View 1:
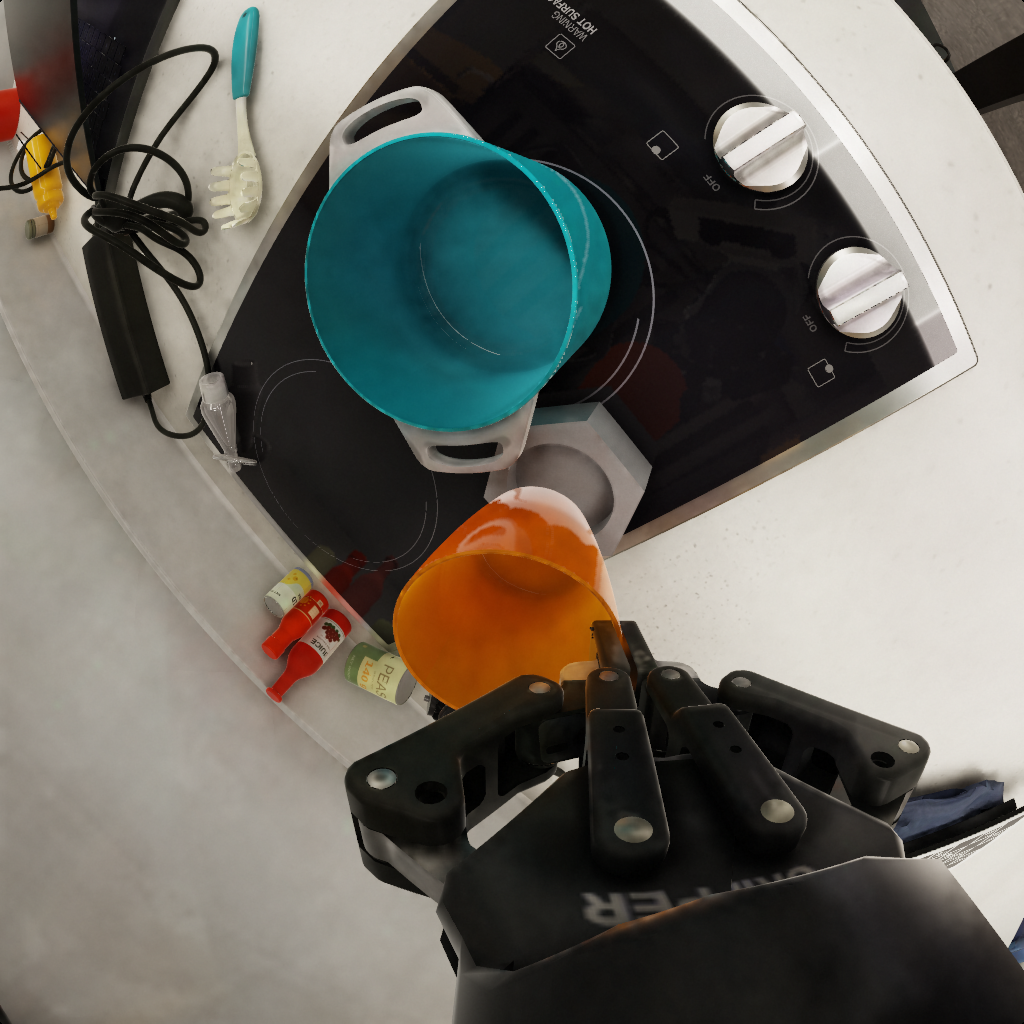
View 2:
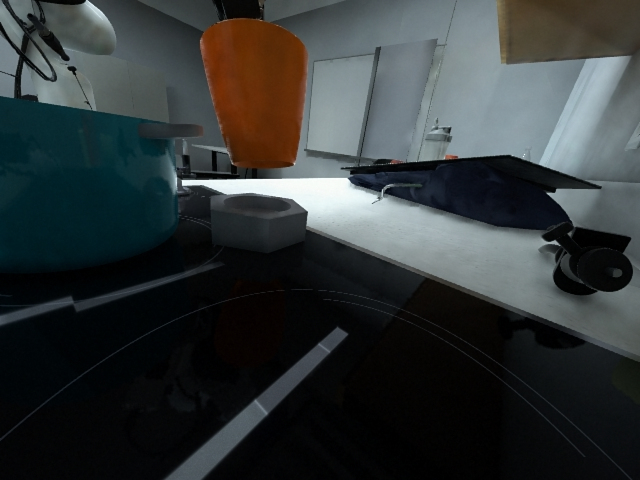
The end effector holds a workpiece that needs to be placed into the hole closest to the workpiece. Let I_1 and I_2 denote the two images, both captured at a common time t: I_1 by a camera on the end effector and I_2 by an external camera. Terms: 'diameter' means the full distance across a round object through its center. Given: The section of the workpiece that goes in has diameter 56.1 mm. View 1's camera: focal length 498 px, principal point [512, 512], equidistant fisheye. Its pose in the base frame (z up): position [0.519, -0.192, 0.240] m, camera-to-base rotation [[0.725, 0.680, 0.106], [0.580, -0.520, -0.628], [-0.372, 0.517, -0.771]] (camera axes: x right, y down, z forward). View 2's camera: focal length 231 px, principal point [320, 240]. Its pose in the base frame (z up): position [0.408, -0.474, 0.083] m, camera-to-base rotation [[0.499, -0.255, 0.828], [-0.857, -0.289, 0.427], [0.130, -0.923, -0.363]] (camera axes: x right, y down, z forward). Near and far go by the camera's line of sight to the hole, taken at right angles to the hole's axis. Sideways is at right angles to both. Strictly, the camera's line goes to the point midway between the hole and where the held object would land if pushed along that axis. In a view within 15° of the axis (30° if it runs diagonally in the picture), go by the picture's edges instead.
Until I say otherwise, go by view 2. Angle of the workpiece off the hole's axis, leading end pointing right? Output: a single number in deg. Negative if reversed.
+6.1
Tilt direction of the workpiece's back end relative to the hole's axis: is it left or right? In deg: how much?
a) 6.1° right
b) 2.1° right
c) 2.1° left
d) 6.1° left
d
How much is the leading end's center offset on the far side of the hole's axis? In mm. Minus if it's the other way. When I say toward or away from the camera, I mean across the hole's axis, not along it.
-1.4
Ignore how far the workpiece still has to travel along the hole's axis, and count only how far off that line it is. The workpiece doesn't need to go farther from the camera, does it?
Yes, it does.
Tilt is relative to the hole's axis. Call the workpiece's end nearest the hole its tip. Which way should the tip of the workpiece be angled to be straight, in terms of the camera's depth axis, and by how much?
Away from the camera, 12.4°
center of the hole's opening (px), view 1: [558, 495]
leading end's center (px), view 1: [534, 536]
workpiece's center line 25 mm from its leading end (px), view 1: [526, 565]
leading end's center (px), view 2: [264, 165]
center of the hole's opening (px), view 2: [258, 203]
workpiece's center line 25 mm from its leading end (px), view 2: [262, 132]
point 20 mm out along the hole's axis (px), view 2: [259, 180]
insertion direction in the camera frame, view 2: [-0.13, 0.92, 0.36]
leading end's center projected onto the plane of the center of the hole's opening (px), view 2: [262, 203]
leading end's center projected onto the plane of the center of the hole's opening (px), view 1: [556, 500]
